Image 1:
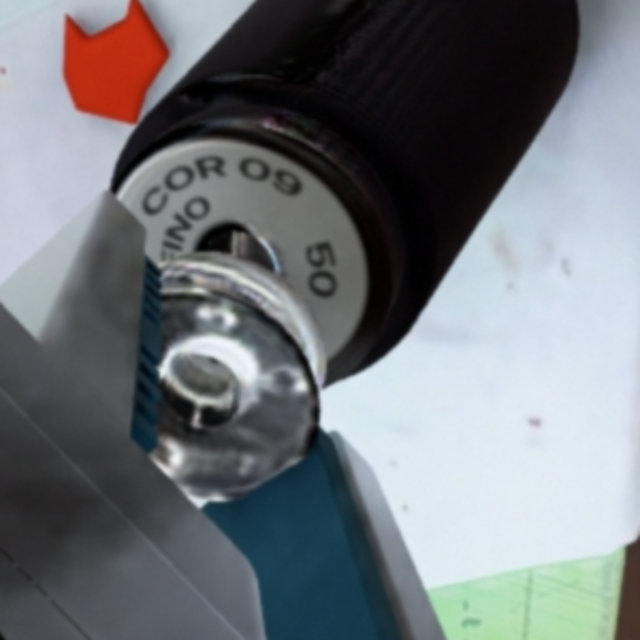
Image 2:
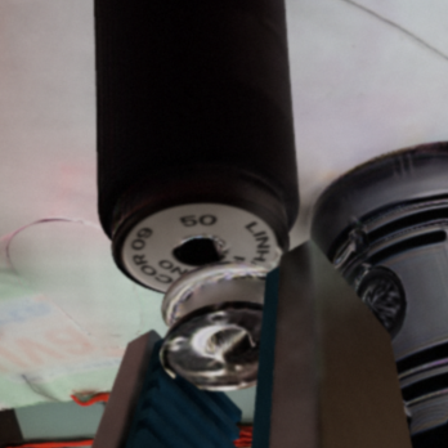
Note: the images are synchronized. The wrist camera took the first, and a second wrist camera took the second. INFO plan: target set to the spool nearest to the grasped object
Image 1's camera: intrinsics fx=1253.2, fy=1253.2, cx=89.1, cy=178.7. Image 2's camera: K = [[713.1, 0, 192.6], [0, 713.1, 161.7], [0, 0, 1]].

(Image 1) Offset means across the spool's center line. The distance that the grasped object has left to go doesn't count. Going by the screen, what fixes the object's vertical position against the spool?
Bring it higher

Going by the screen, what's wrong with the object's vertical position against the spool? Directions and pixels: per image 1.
It's low

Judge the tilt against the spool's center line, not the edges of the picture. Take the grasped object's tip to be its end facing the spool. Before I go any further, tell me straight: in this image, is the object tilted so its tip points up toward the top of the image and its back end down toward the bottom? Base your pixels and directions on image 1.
Yes

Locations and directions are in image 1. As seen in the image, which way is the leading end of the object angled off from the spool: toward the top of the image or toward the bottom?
top

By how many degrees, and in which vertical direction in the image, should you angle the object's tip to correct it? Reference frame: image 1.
2.2° down

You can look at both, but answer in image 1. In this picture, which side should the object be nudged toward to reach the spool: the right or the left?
It should be nudged toward the left.

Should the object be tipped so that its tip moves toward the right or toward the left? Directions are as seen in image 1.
Its tip should move toward the right.
